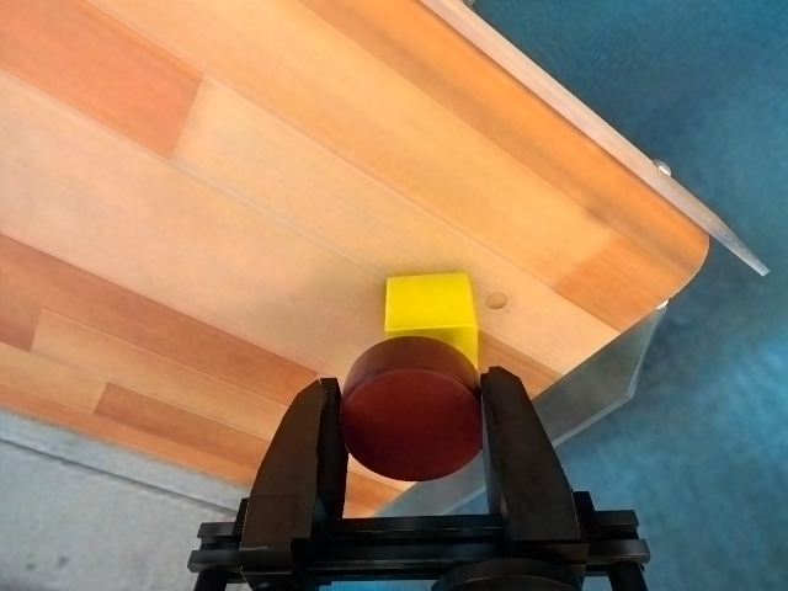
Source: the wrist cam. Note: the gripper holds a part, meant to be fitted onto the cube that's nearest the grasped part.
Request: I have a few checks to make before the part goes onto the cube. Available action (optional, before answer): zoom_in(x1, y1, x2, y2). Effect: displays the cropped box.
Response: zoom_in(280, 220, 520, 460)
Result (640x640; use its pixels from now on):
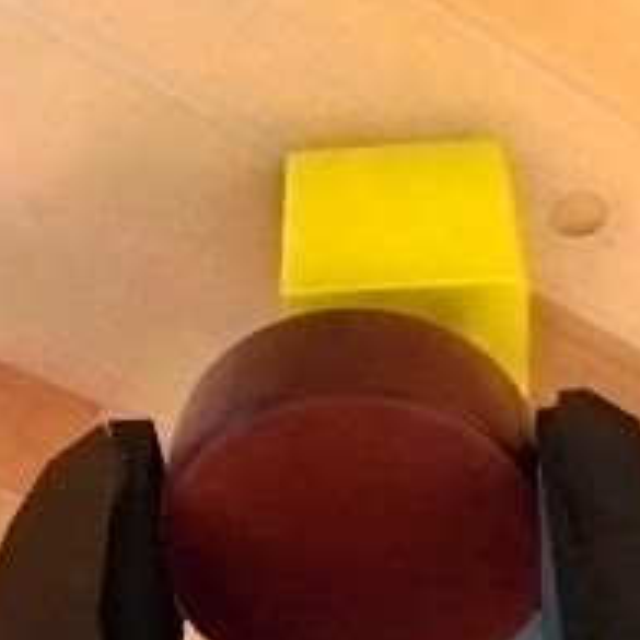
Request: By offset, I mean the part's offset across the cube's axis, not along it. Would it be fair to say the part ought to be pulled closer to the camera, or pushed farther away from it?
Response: pushed
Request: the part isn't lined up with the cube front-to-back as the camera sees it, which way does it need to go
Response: back, away from the camera
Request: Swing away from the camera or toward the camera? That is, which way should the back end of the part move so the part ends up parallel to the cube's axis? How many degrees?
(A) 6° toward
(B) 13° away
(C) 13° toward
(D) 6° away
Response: B
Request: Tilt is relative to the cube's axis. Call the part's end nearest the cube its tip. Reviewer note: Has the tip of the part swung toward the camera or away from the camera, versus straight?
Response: The tip has swung 13° away from the camera.
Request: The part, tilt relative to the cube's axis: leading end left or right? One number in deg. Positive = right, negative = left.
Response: 1
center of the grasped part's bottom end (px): (356, 458)
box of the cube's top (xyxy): [280, 282, 530, 454]
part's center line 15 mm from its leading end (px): (354, 546)
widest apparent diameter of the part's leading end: 363 px
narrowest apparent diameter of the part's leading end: 294 px
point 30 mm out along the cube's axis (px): (422, 580)
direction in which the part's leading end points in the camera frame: [0.05, -0.44, 0.90]
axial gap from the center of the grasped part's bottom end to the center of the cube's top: 1.5 cm
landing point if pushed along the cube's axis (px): (354, 364)
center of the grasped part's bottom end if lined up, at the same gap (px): (415, 468)
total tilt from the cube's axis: 13°
